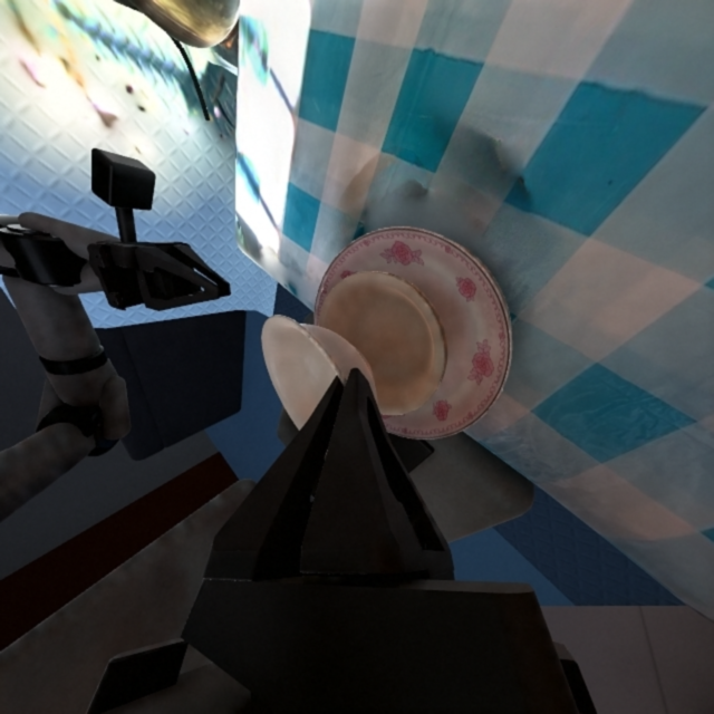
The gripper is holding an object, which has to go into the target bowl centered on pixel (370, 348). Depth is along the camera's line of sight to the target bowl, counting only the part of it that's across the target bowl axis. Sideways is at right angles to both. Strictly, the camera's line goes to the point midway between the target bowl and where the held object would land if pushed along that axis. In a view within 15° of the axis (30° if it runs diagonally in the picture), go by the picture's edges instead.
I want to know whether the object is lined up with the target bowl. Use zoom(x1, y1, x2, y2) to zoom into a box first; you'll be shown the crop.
zoom(250, 230, 550, 530)
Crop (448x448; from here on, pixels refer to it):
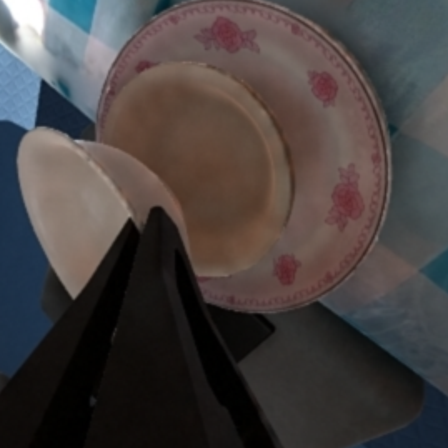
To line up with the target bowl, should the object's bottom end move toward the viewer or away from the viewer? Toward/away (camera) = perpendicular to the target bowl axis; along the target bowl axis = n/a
toward
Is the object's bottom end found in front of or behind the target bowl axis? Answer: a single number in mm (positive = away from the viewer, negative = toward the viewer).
15.6
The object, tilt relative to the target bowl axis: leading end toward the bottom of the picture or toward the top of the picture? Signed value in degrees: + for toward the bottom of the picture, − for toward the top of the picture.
-1.1
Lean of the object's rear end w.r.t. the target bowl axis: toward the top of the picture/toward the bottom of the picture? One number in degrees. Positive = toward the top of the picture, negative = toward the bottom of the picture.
-1.1
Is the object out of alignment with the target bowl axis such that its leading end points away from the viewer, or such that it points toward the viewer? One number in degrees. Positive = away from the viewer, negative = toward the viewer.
-11.1
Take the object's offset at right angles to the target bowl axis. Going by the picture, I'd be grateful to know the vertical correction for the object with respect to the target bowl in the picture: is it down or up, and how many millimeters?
Up, 8.2 mm
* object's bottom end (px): [151, 210]
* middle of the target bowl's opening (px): [179, 177]
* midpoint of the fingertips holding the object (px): [154, 218]
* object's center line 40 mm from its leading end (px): [88, 248]
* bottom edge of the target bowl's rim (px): [228, 267]
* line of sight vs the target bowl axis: 39.5 degrees
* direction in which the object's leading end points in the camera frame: [0.71, -0.40, 0.58]
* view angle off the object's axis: 57.5 degrees
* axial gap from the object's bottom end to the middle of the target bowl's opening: 14.1 mm
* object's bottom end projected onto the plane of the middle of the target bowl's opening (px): [167, 201]
